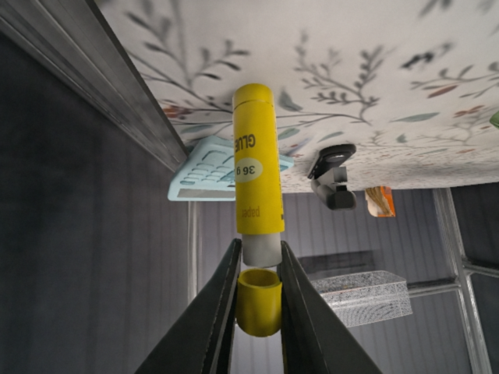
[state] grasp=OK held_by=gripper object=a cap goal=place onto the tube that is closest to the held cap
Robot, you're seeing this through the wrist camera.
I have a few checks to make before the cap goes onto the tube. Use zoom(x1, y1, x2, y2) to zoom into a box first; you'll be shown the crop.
zoom(220, 230, 340, 350)
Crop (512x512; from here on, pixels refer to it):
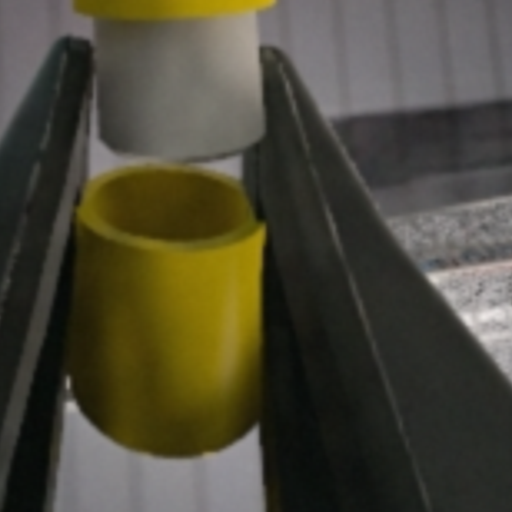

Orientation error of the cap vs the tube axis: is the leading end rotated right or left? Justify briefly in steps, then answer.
Leading end at (170, 201)
20 mm back along its center line: (168, 363)
If it were straight, that would be at (179, 367)
The difference has a component of 10.8 px left
At about 7.69 px/mm, that's 10.8 / 7.69 = 1.4 mm
Its tail end leans asin(1.4 / 20) = 4° that way, so its leading end points right
So: right

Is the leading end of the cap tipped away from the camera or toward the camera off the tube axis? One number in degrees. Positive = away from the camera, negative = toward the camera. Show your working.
Leading end at (170, 201)
20 mm back along its center line: (168, 363)
If it were straight, that would be at (179, 367)
The difference has a component of 3.4 px away from the camera
At about 5.02 px/mm, that's 3.4 / 5.02 = 0.7 mm
Its tail end leans asin(0.7 / 20) = 2° that way, so its leading end points toward the camera
So: -2

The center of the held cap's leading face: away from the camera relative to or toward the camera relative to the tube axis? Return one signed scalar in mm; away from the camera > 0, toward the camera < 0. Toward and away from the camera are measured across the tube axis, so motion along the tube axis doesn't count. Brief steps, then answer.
Leading end at (170, 201), tube at (181, 138)
Gap along the axis ≈ 11.8 mm
Pushed straight on, it lands at (165, 109)
Its miss has a component of 29.5 px away from the camera
Scale that way ≈ 2.34 px/mm
Offset = 29.5 / 2.34 = 12.6 mm
So: 12.6

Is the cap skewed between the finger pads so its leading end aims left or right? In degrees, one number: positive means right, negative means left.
-1

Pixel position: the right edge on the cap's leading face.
(267, 205)

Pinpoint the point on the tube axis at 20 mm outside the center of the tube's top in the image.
(192, 324)

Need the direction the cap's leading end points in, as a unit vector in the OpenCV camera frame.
[0.02, -0.99, 0.11]
